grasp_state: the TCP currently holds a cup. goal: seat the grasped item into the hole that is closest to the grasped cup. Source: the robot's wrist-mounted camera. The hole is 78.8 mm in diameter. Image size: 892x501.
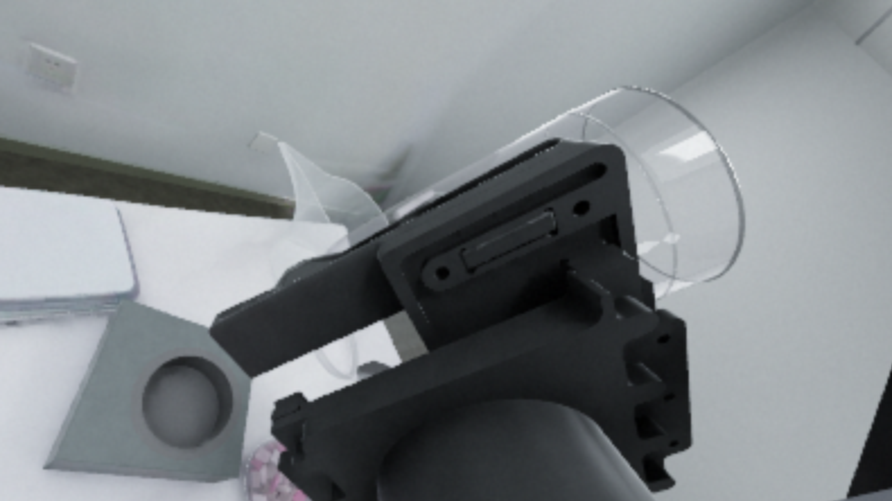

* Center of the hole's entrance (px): (191, 399)
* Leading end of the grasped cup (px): (325, 326)
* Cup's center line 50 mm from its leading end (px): (410, 290)
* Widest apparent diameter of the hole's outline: 94 px
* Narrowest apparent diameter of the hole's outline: 90 px
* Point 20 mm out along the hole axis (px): (201, 393)
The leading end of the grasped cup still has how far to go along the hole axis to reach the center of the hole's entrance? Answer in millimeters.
Hard to tell from this far: about 165 to 200 mm. A closer look would help.
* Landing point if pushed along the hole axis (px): (190, 405)
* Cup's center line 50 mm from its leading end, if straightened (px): (396, 285)
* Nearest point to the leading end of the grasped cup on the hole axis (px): (324, 318)
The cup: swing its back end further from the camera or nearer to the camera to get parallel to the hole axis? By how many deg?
Nearer, 19°
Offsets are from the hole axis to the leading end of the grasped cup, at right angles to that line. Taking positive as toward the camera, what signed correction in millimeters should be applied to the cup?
-3 mm
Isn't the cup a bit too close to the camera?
Yes
